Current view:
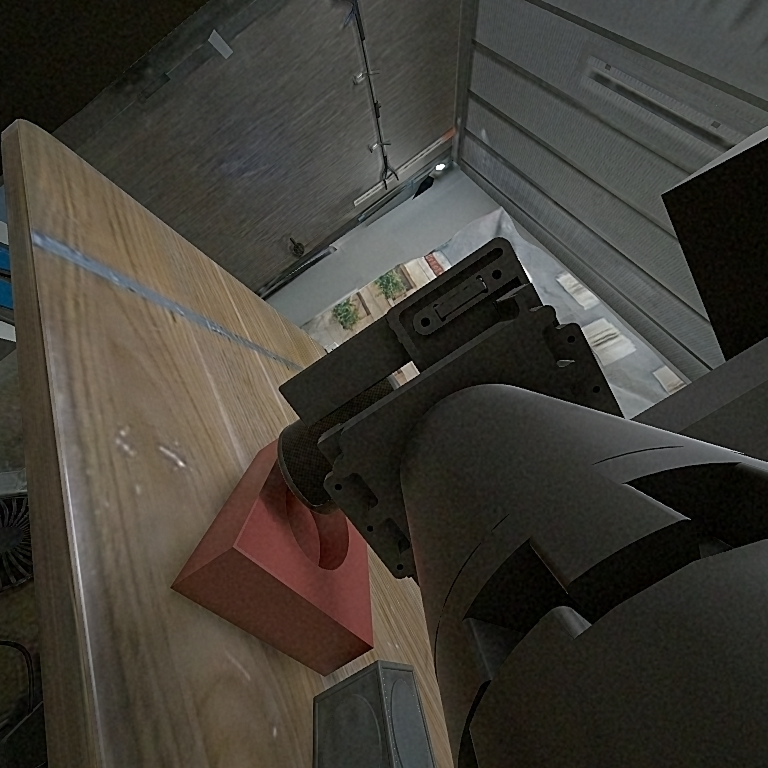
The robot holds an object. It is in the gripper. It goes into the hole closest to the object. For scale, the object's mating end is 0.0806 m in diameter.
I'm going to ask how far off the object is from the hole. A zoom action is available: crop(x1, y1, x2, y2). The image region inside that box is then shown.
crop(80, 330, 360, 610)
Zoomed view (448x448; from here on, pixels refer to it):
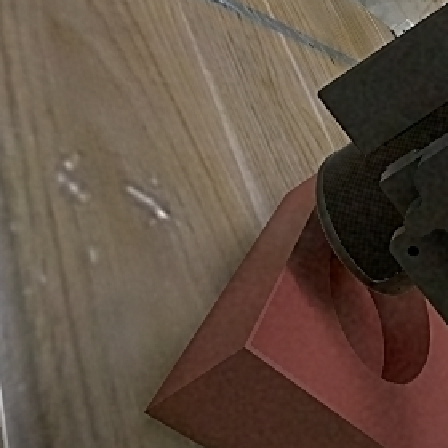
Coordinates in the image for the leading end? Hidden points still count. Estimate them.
(368, 221)
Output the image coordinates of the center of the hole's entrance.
(385, 294)
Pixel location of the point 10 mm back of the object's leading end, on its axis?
(383, 211)
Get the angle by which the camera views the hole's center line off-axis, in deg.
59 deg
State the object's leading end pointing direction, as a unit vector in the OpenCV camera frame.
[-0.83, 0.55, 0.06]
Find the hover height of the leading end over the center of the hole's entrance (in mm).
20 mm
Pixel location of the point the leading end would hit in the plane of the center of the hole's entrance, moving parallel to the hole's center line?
(337, 242)
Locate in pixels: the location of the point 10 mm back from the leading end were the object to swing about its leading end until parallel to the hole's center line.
(383, 211)
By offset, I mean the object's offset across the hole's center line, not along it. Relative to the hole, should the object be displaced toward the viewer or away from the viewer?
Away from the viewer
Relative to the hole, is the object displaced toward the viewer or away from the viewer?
Toward the viewer
